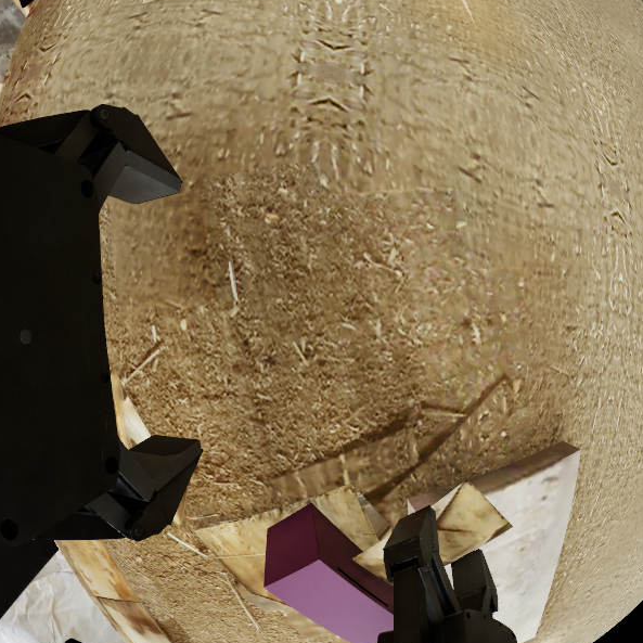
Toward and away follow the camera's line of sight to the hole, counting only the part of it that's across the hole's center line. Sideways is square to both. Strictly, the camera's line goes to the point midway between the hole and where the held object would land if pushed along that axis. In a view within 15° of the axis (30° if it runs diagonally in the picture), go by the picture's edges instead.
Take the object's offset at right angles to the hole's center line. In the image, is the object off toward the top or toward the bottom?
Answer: Top

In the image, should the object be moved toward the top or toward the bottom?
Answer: Bottom

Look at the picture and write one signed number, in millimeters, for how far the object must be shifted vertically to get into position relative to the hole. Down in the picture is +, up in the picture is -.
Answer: +6 mm

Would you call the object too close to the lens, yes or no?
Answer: No

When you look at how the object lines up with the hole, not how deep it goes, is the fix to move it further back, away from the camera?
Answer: No

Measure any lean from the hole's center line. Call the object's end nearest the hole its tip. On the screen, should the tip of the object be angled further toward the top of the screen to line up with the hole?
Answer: No

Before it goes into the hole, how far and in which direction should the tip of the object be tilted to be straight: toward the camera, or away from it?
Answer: 11° toward the camera

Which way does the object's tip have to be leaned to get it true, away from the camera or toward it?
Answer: Toward

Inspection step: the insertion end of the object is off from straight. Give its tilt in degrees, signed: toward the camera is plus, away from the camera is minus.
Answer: -11°
